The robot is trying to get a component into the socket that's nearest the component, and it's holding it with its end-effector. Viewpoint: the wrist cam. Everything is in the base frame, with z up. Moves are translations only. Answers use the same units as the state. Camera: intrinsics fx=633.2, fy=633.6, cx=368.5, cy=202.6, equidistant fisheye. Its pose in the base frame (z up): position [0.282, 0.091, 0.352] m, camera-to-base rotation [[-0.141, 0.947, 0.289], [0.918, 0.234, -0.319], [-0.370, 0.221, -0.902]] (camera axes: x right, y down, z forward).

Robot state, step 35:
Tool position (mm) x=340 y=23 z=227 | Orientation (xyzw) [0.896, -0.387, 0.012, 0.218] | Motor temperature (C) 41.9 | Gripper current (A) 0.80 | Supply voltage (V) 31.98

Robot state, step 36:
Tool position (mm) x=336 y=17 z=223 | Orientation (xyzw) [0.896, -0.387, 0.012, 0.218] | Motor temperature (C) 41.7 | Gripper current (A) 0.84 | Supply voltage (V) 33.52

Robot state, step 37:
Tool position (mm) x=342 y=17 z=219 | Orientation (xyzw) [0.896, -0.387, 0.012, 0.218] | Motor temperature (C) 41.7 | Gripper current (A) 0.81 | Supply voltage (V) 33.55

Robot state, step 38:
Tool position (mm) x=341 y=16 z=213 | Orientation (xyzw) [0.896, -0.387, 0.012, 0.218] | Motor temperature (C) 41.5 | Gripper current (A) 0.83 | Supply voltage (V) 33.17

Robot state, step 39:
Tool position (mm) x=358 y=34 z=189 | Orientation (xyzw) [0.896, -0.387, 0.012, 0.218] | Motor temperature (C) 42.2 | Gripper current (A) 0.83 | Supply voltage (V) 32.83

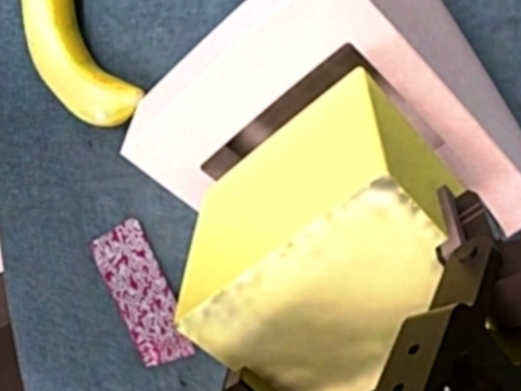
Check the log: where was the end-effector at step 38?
x=341 y=16 z=213
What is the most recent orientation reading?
[0.896, -0.387, 0.012, 0.218]
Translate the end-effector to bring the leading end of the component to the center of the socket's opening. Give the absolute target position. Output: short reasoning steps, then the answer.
Now at x=358 y=34 z=189
Move by x=-8 y=-8 z=-9
x: 358 - 8 = 350
y: 34 - 8 = 26
z: 189 - 9 = 180
Answer: x=350 y=26 z=180
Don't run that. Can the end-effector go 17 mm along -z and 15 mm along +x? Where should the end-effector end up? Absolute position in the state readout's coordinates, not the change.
x=373 y=34 z=172
